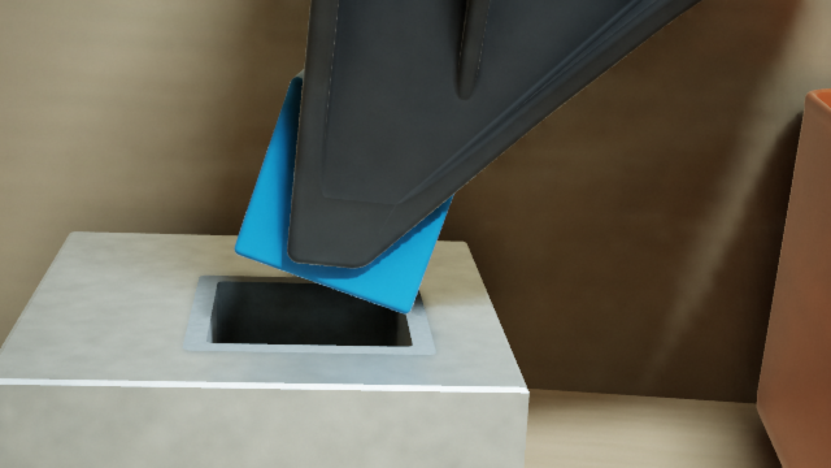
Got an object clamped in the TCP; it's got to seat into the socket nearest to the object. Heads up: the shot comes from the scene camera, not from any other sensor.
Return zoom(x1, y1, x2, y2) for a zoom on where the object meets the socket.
zoom(100, 88, 480, 468)
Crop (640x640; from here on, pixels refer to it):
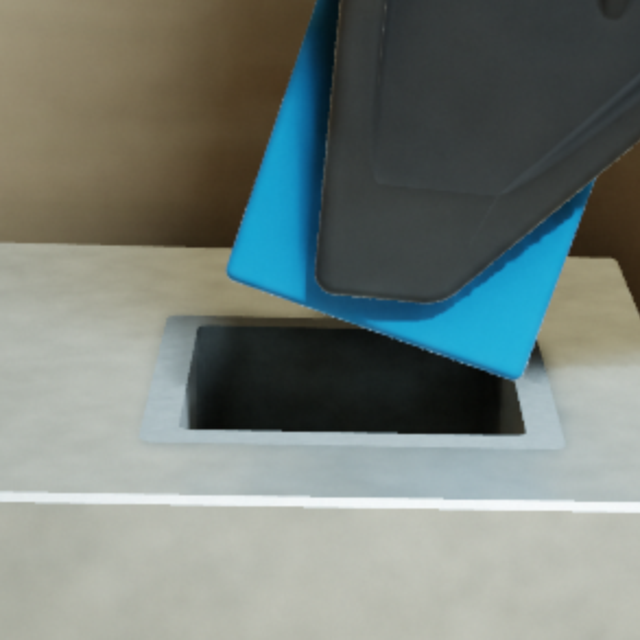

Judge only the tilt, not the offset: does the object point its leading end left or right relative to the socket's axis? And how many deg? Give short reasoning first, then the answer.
Leading end at (385,296)
10 mm back along its center line: (418,202)
If it were straight, that would be at (388,198)
The difference has a component of 30.0 px right
At about 10.2 px/mm, that's 30.0 / 10.2 = 2.9 mm
Its back end leans asin(2.9 / 10) = 17° that way, so its leading end points left
Final answer: left, 17 degrees

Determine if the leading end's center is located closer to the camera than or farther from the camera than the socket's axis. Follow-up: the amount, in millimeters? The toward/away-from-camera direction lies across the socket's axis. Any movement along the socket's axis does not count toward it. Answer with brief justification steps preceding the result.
Leading end at (385,296), socket at (352,377)
Gap along the axis ≈ 8.3 mm
Pushed straight in, it lands at (382,375)
Its miss has a component of 2.2 px farther from the camera
Scale that way ≈ 3.16 px/mm
Offset = 2.2 / 3.16 = 0.7 mm
Final answer: farther, 0.7 mm

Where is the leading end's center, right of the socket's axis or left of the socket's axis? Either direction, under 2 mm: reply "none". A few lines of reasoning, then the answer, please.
Leading end at (385,296), socket at (352,377)
Gap along the axis ≈ 8.3 mm
Pushed straight in, it lands at (382,375)
Its miss has a component of 30.1 px right
Scale that way ≈ 10.03 px/mm
Offset = 30.1 / 10.03 = 3.0 mm
Final answer: right

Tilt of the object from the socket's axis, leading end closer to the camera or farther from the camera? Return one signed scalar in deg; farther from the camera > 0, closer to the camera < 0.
-1

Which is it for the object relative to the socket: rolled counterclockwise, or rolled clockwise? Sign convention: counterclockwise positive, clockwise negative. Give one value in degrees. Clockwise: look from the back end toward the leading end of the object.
-7

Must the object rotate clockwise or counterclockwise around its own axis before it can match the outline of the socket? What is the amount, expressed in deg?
counterclockwise, 7 degrees
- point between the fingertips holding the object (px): (385,252)
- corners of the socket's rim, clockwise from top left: (198,324), (503,331), (527,436), (177,429)
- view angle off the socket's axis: 72 degrees
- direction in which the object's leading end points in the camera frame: [-0.34, 0.92, 0.21]
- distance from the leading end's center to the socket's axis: 3.1 mm
